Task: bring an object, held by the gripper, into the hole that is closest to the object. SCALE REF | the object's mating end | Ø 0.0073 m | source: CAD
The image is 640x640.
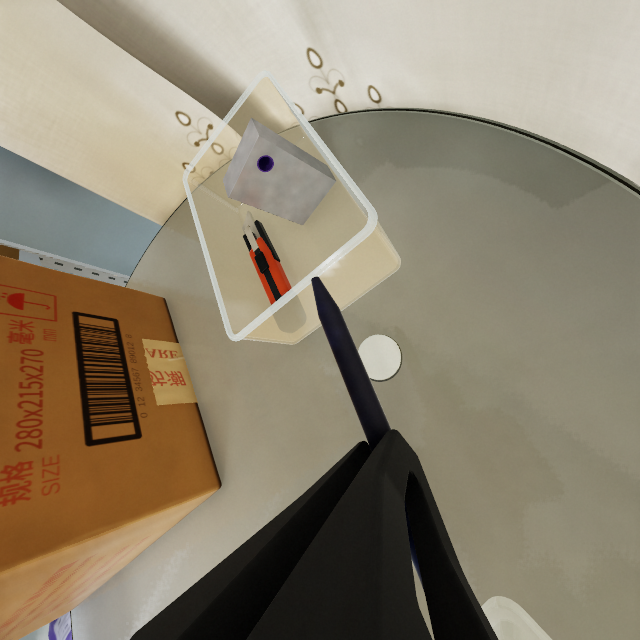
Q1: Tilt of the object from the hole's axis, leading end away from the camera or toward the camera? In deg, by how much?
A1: 5° toward
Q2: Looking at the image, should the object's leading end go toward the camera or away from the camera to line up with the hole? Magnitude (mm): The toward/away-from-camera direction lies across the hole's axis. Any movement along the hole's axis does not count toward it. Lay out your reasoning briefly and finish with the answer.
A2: Leading end at (314, 277), hole at (265, 163)
Gap along the axis ≈ 90.3 mm
Pushed straight in, it lands at (264, 160)
Its miss has a component of 3.7 px toward the camera
Scale that way ≈ 1.62 px/mm
Offset = 3.7 / 1.62 = 2.3 mm
=> 2.3 mm away
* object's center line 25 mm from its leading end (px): (334, 324)
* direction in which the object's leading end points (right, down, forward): [-0.35, -0.88, 0.34]
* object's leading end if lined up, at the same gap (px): (315, 279)
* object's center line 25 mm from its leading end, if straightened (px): (334, 323)
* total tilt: 5°
